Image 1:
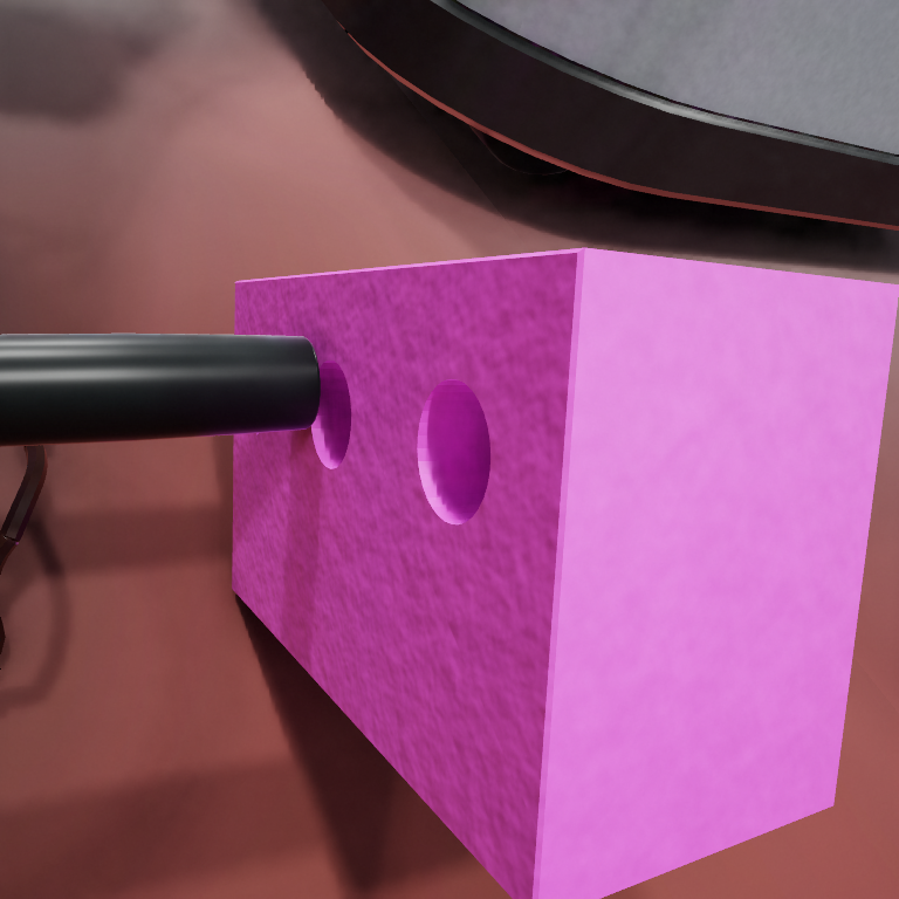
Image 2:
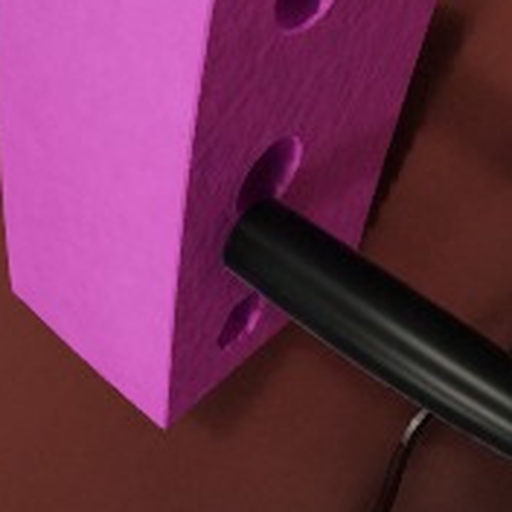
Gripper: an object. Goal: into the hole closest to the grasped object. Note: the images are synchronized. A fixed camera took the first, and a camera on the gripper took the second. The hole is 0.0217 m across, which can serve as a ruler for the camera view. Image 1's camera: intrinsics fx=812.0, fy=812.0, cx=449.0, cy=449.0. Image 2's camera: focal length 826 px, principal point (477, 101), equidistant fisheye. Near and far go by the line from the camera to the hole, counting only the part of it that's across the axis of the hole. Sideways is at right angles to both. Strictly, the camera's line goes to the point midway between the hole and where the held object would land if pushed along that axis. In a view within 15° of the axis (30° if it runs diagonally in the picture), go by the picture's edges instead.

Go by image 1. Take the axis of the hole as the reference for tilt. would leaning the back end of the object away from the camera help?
no

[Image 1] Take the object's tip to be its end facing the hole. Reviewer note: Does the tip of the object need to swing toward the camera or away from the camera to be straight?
The tip needs to swing 3° away from the camera.

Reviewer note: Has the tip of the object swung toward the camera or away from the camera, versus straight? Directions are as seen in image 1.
The tip has swung 3° toward the camera.

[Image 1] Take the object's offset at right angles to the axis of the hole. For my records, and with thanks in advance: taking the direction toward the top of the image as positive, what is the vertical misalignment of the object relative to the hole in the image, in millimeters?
+6.5 mm

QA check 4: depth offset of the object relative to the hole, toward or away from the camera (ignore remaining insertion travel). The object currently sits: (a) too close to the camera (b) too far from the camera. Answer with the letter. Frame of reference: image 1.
b

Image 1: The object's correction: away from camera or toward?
Toward the camera.

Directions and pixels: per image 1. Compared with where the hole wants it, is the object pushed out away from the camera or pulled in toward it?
Pushed out

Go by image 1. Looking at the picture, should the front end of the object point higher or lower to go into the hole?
lower

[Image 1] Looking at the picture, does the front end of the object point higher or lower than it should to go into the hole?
higher
